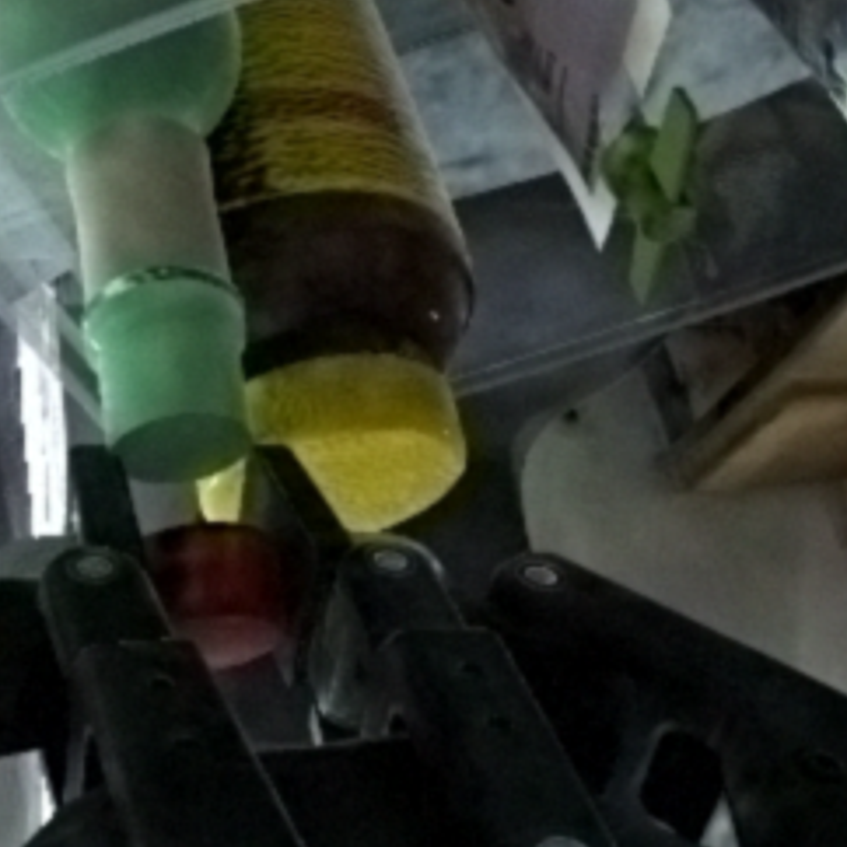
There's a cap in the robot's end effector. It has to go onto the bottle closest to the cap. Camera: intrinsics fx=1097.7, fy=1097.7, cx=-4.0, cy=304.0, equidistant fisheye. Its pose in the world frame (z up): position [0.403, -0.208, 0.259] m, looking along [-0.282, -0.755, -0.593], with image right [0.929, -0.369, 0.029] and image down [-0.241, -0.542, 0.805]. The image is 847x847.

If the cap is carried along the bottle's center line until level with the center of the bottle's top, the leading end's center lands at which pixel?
(180, 457)

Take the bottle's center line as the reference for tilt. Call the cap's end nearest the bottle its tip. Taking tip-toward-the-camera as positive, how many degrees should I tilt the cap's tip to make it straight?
3 degrees

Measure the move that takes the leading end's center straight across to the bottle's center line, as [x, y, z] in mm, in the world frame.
[0.5, 2.1, 0.0]

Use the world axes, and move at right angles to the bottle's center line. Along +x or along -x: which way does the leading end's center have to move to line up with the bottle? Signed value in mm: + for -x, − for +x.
-0.5

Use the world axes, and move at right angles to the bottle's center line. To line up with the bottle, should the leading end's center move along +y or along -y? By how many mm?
+y, 2.1 mm

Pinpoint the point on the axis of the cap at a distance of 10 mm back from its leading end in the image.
(201, 623)

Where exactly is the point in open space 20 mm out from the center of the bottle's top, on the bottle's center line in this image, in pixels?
(196, 576)

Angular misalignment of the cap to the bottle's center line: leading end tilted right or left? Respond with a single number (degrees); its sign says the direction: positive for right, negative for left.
0

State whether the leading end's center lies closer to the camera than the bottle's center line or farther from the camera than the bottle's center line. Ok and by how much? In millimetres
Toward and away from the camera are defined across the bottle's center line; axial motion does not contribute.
farther, 2.1 mm

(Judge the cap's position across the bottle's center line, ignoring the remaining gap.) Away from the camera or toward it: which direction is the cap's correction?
Toward the camera.

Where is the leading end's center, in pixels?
(193, 559)

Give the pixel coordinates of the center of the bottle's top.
(180, 451)

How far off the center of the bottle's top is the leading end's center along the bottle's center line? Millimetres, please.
16.6 mm

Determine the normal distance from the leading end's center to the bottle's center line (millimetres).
2.1 mm
